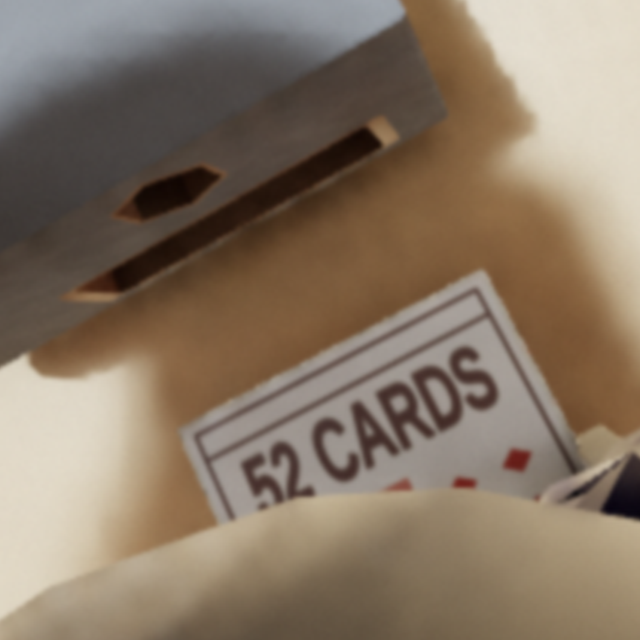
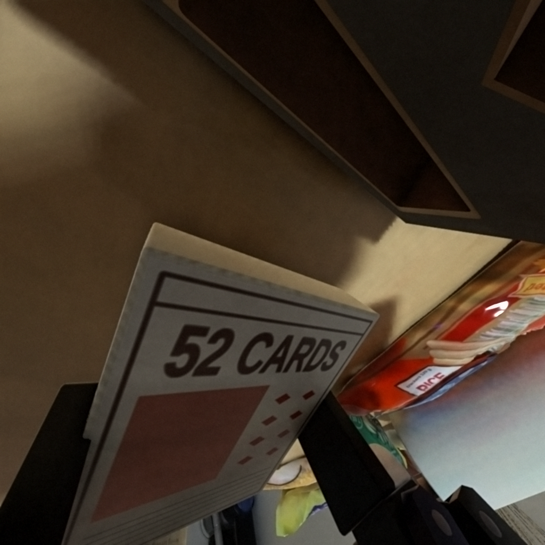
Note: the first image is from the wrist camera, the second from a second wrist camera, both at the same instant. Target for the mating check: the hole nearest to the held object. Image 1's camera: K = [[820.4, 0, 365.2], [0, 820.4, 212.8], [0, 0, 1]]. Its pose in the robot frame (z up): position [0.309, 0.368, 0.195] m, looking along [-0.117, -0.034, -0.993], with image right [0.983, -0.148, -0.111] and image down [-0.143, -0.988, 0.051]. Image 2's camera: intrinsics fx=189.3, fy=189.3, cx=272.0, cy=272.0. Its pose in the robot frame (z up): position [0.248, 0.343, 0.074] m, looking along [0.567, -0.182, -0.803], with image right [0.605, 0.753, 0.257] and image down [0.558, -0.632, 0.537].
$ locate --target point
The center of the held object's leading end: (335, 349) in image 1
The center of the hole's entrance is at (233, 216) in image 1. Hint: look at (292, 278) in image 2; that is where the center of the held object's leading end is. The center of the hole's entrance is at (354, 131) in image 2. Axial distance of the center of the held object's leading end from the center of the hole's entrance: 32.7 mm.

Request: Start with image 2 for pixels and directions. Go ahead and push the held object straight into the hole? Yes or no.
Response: No. Roll the held object 6° anticlockwise, as seen from its rear end. Shift the held object 2.5 mm to the left and 6.6 mm toward the viewer. Then slide it straight in.

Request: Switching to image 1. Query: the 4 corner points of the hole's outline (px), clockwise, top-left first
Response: (73, 291), (366, 125), (384, 146), (120, 294)

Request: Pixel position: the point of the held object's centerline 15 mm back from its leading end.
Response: (369, 418)

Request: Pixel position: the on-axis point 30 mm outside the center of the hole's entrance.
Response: (298, 350)

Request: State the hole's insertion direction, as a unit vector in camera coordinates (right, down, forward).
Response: [-0.45, -0.87, 0.21]

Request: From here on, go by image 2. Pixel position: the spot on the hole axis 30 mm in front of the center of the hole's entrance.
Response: (286, 267)

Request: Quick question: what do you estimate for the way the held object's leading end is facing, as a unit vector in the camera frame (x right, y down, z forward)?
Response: [0.44, -0.87, -0.21]

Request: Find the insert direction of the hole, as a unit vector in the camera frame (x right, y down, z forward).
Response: [0.43, -0.88, -0.20]

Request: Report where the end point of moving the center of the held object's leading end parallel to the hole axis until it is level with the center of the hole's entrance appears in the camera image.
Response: (357, 153)

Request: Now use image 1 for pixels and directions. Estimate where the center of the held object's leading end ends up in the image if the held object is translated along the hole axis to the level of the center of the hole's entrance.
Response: (264, 205)

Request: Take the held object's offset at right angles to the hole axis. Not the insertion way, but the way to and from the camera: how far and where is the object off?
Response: 2.6 mm too far from the camera

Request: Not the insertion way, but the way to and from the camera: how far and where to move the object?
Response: 2.6 mm closer to the camera
